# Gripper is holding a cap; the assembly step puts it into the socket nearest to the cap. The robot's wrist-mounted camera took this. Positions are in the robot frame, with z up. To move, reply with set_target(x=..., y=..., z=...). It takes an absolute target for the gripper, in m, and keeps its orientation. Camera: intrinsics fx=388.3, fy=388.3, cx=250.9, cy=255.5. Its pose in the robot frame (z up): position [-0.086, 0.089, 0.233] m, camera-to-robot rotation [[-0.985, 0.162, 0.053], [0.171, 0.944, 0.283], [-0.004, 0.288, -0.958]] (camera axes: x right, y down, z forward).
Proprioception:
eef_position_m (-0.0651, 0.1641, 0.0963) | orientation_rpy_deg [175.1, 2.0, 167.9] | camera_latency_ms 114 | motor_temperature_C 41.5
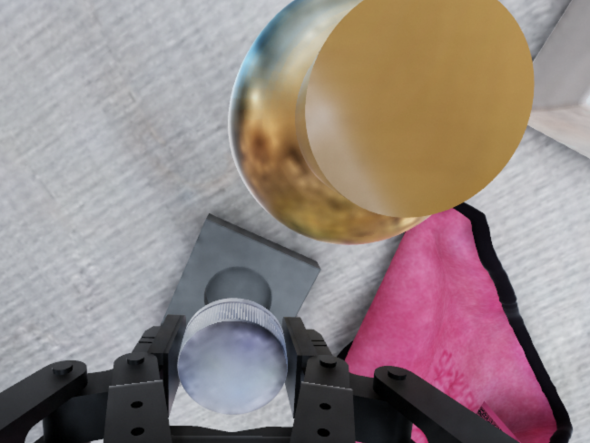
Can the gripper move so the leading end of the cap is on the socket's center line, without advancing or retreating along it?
set_target(x=-0.0611, y=0.1778, z=0.0963)
